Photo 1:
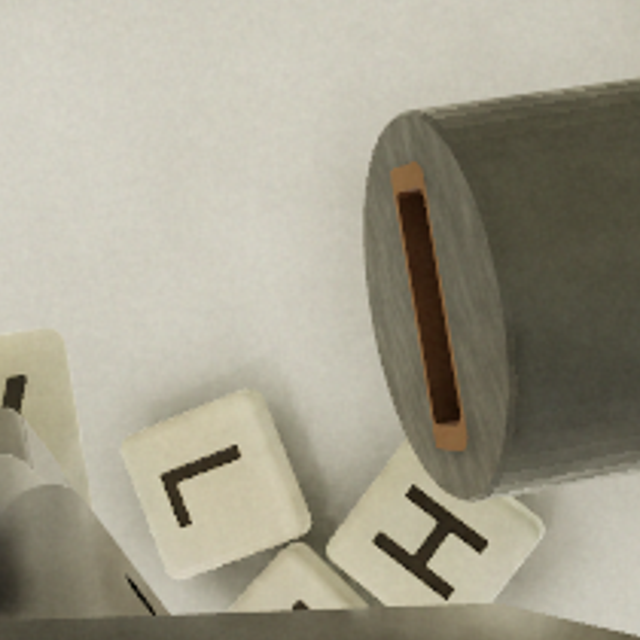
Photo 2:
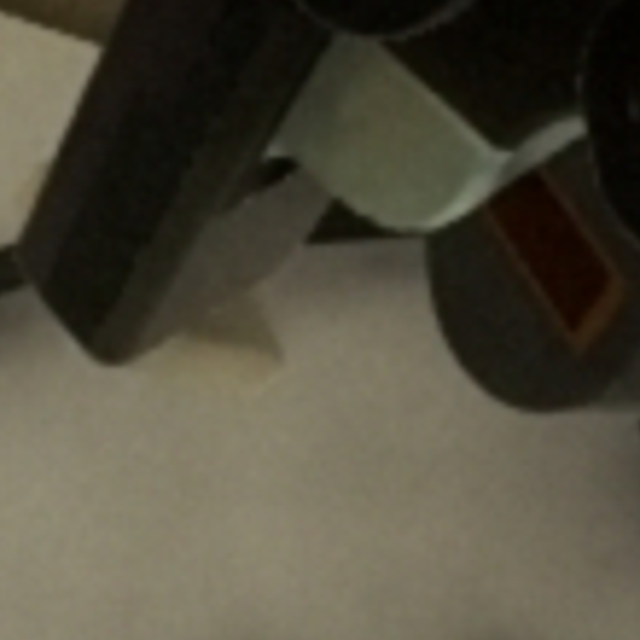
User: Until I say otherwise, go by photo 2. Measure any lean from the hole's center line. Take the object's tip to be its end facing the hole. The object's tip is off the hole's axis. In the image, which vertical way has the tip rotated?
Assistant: Down
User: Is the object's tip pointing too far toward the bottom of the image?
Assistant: Yes
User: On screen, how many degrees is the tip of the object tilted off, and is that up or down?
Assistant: 10.6°, down
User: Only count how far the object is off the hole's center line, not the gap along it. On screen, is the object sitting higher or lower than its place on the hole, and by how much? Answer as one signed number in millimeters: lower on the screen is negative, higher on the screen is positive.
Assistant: -9.0 mm
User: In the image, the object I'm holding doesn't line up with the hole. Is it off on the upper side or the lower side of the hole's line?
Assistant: lower
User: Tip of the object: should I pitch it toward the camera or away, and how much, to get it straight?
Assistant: Toward, 9.2°
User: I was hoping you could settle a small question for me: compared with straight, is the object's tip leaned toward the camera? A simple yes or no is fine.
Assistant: No
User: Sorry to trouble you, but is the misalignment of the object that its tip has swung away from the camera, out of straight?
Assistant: Yes
